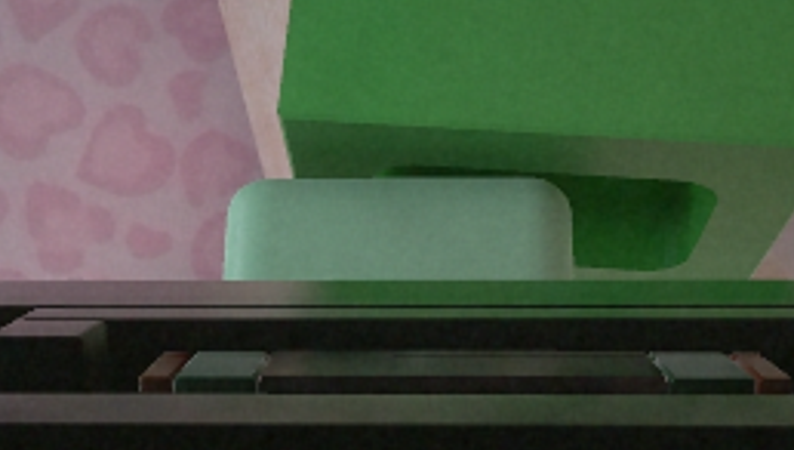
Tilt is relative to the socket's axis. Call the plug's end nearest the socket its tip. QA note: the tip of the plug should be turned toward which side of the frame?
Right

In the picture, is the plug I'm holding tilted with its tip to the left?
Yes

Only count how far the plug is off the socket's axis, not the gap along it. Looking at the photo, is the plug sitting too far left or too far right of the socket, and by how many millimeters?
Too far left, 17.6 mm

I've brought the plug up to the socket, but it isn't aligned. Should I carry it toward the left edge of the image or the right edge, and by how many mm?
The right edge, 17.6 mm

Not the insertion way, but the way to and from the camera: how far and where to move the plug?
4.2 mm farther from the camera

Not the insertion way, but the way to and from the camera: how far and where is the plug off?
4.2 mm too close to the camera

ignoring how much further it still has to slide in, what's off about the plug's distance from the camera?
it's too close

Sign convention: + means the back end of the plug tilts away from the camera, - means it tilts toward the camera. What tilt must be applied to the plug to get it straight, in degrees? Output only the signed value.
+6

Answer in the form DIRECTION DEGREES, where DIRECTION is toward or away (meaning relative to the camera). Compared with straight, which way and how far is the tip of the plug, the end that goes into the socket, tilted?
away 6
